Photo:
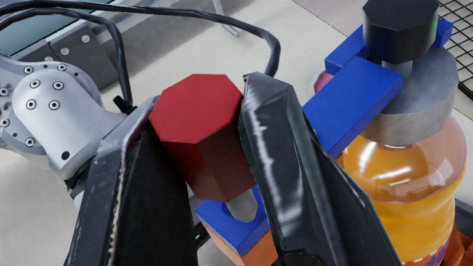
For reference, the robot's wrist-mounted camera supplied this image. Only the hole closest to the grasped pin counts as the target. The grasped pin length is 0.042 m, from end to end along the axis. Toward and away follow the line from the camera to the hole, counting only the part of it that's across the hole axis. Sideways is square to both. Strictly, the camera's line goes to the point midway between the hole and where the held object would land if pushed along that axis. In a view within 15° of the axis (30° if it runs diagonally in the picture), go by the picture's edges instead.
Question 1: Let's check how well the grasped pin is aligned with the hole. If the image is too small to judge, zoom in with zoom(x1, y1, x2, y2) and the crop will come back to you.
zoom(180, 86, 360, 266)
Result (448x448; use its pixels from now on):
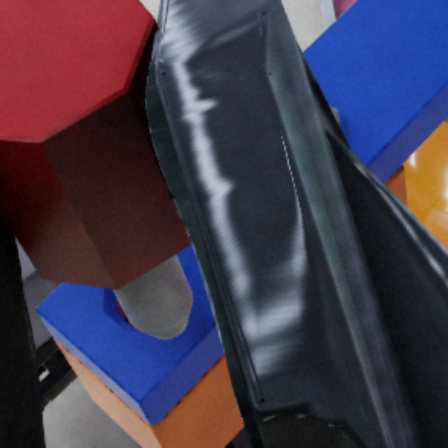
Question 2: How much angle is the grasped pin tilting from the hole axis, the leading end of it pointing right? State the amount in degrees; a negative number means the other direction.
1
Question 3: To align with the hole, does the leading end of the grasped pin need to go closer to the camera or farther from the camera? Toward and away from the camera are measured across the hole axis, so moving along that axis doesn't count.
farther
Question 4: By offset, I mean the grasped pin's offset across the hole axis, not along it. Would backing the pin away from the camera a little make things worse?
No
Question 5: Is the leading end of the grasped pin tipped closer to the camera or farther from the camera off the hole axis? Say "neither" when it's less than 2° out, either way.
neither
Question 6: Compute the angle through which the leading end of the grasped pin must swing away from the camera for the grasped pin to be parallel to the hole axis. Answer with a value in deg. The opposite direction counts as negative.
1
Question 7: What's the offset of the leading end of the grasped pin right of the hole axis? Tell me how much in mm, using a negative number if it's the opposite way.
0.6
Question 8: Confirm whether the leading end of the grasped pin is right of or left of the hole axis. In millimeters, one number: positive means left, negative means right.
-0.6
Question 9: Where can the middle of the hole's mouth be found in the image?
(147, 290)
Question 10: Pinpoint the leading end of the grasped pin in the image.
(168, 322)
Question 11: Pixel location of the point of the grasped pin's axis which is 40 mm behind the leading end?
(44, 64)
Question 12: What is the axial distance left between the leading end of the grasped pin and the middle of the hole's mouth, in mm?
5.2 mm
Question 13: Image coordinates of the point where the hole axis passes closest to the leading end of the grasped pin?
(136, 266)
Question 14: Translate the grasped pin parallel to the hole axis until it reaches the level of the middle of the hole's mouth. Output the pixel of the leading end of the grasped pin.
(179, 345)
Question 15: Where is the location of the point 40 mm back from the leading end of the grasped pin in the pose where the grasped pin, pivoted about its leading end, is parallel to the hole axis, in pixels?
(52, 67)
